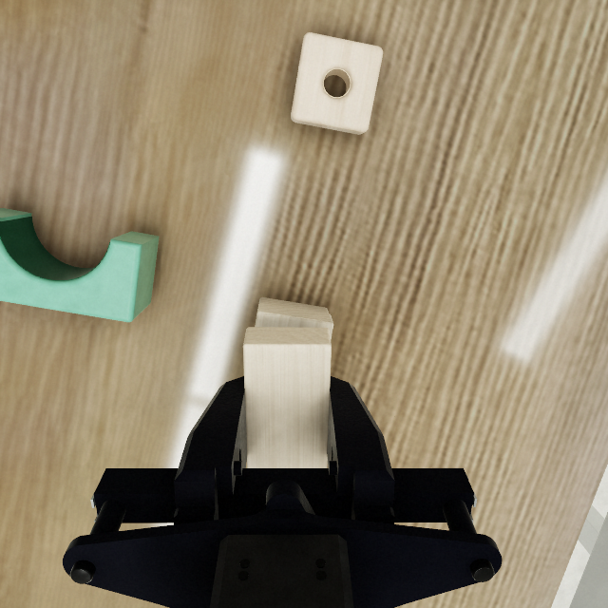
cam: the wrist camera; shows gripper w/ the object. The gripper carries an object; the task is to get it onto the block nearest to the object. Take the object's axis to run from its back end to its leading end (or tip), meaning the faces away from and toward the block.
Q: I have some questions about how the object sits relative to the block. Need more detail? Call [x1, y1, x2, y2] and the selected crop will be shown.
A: [180, 270, 430, 520]
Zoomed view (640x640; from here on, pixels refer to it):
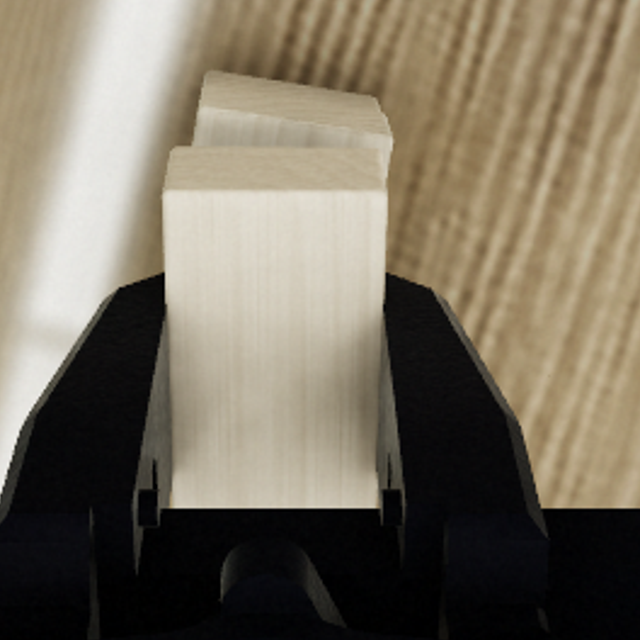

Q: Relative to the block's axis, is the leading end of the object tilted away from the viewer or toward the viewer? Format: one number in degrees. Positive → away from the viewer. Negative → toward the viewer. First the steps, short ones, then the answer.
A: If it were straight, the object would be seen about 24° from end-on
It's seen about 33° from end-on
Its back end leans 33 - 24 = 9° away from the viewer, so its leading end points toward the viewer
Final answer: -9

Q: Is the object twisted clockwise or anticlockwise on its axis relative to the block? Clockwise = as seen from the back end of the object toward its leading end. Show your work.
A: Across its leading end, its midline runs from (176, 332) to (375, 333)
Matched to the block, that would run from (177, 318) to (374, 346)
So it's rolled about 9° anticlockwise
Final answer: Anticlockwise

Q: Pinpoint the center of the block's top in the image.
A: (264, 313)

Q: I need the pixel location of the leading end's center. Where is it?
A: (276, 332)

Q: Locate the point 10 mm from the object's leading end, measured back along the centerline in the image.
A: (275, 374)

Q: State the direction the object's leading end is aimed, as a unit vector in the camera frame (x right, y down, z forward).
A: [-0.01, -0.39, 0.92]

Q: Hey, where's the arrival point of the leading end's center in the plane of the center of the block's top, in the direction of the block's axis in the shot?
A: (276, 314)
